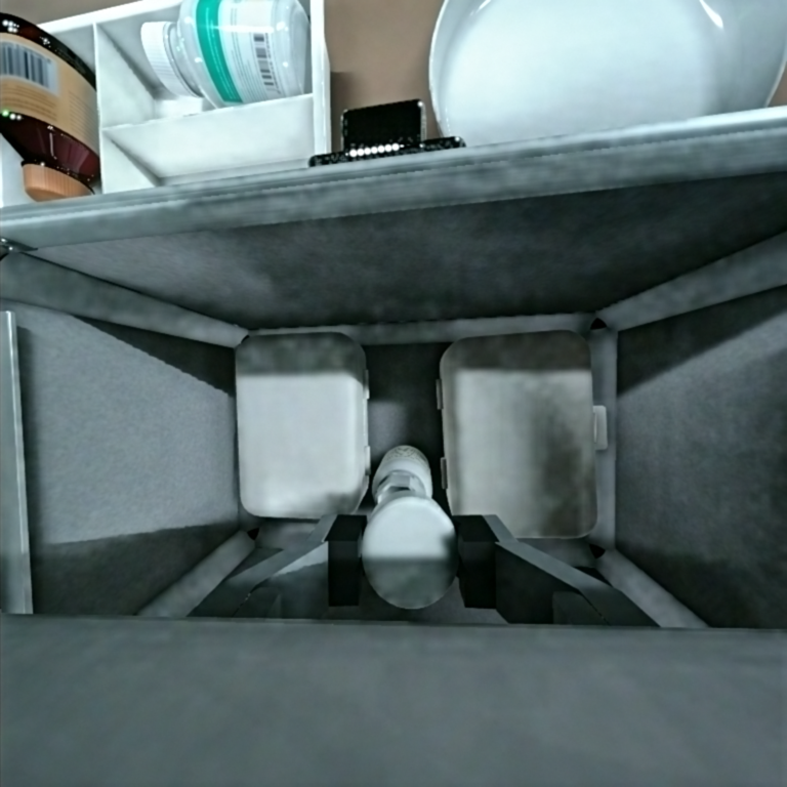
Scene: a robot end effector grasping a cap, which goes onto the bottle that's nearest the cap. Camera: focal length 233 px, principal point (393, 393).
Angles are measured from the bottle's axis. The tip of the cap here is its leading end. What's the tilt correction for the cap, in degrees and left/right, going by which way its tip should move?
4° right
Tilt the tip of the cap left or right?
Right
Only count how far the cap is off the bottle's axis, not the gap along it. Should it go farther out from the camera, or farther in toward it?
Farther out from the camera, 4.6 mm.
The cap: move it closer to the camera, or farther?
Farther
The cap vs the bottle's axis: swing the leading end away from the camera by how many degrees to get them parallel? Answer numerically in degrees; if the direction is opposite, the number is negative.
-16
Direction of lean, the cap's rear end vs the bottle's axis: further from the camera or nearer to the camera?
Nearer
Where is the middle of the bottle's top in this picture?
(398, 507)
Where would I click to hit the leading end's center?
(408, 534)
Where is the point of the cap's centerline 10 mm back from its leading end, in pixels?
(409, 545)
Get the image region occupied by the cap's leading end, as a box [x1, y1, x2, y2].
[366, 490, 449, 583]
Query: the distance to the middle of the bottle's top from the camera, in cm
12.1 cm
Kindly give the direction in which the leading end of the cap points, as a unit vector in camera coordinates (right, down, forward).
[0.01, 0.24, 0.97]
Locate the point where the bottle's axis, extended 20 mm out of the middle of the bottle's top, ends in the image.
(394, 534)
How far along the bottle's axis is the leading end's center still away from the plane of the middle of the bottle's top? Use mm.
25.9 mm
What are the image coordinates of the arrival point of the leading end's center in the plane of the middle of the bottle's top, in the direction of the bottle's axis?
(410, 499)
